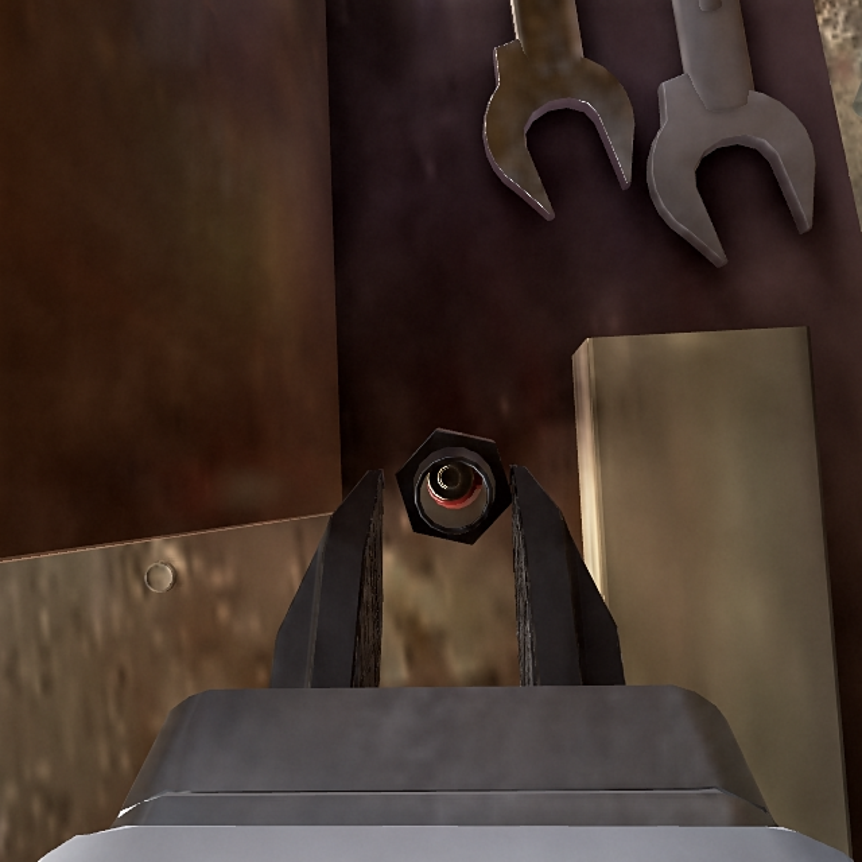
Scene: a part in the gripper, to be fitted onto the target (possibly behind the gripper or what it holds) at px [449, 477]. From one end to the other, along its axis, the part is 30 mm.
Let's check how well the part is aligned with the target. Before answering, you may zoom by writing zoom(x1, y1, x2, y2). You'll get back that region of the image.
zoom(390, 410, 550, 570)
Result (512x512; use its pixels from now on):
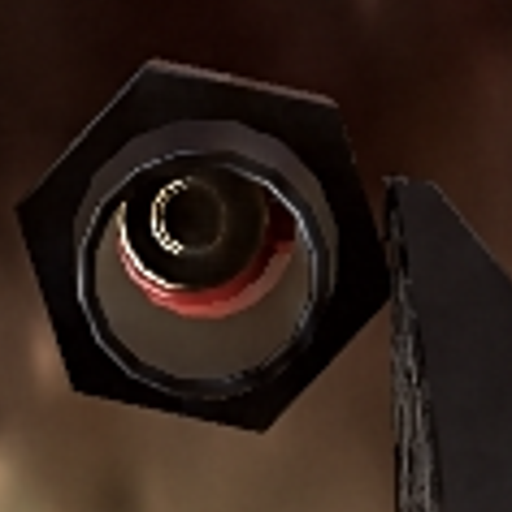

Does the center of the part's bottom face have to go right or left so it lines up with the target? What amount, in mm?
1.2 mm left

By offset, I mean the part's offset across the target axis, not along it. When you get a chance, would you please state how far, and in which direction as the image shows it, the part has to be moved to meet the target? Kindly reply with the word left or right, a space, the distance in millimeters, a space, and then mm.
left 1.2 mm

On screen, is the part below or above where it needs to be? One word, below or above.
below

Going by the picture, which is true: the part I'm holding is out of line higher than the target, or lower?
lower

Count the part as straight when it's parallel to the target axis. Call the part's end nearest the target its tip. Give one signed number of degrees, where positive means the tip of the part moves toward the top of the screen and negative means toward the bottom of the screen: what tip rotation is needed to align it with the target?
-5

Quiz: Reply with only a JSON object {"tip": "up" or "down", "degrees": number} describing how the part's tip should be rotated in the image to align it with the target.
{"tip": "down", "degrees": 5}

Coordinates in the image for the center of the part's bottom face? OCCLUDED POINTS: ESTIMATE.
(206, 227)

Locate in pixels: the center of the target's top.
(190, 217)

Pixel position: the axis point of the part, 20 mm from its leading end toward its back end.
(204, 256)

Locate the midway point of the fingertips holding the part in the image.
(202, 164)

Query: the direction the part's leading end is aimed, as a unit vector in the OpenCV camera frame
[0.04, -0.03, 1.00]

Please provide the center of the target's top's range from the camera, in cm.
17.6 cm

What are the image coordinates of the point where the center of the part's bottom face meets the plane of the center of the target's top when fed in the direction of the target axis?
(206, 226)

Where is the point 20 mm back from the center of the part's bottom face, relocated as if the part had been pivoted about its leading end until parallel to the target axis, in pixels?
(199, 228)

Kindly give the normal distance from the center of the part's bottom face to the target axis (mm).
1.3
